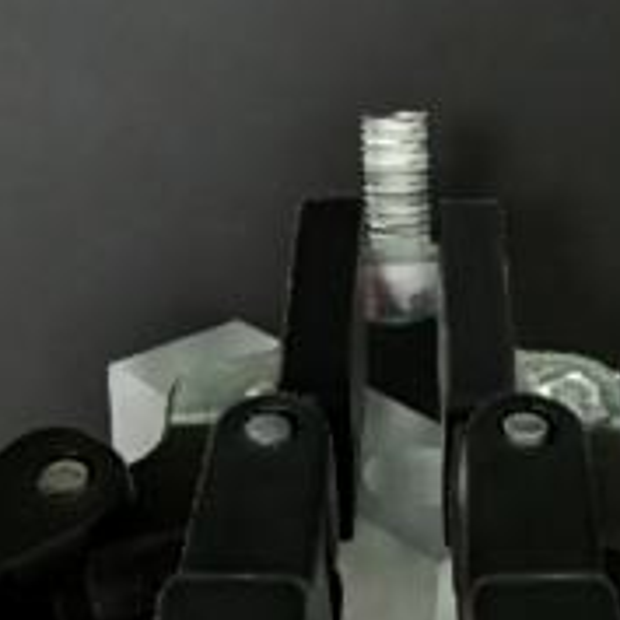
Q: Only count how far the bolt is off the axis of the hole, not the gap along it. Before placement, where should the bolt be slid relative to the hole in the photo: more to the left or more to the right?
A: It should be slid more to the right.
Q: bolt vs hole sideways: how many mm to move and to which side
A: 3 mm, right
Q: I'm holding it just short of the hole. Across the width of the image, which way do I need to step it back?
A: To the right.
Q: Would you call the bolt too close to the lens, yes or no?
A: No
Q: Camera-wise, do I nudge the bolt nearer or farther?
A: nearer
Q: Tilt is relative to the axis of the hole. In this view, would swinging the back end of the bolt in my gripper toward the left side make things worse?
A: Yes
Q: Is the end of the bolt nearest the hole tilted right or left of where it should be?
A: right
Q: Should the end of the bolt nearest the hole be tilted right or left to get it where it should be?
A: left
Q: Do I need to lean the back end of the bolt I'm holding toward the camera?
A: Yes.
